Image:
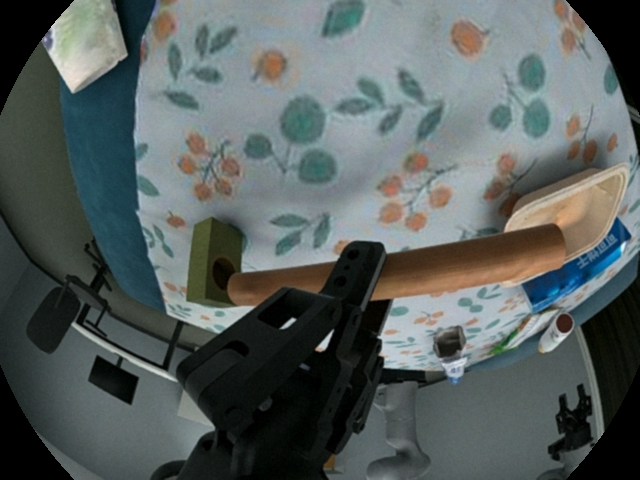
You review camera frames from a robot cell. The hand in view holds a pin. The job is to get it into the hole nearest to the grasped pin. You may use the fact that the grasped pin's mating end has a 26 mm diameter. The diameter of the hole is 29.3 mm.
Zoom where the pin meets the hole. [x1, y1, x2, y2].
[180, 190, 370, 380]
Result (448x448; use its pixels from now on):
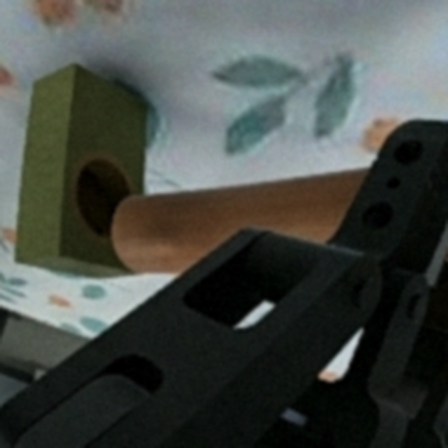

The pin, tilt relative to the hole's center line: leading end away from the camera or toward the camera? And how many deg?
away, 4.9°

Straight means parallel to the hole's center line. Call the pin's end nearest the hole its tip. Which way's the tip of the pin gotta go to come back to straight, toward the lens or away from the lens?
Toward

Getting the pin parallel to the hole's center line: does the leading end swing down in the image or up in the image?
down

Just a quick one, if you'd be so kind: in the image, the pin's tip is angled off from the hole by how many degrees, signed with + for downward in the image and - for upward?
-4.4°

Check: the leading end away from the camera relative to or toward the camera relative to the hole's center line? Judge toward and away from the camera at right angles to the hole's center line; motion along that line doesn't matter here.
toward

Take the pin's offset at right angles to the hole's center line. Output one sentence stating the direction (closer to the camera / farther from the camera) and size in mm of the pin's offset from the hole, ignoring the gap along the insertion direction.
The pin is 7.7 mm closer to the camera.
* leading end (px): (136, 234)
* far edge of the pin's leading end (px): (162, 227)
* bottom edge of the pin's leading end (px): (143, 271)
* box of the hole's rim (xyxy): [76, 158, 132, 237]
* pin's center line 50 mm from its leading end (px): (258, 225)
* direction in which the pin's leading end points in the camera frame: [-0.89, 0.17, 0.43]
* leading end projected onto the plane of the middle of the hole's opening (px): (99, 240)
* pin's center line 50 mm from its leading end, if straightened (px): (262, 210)
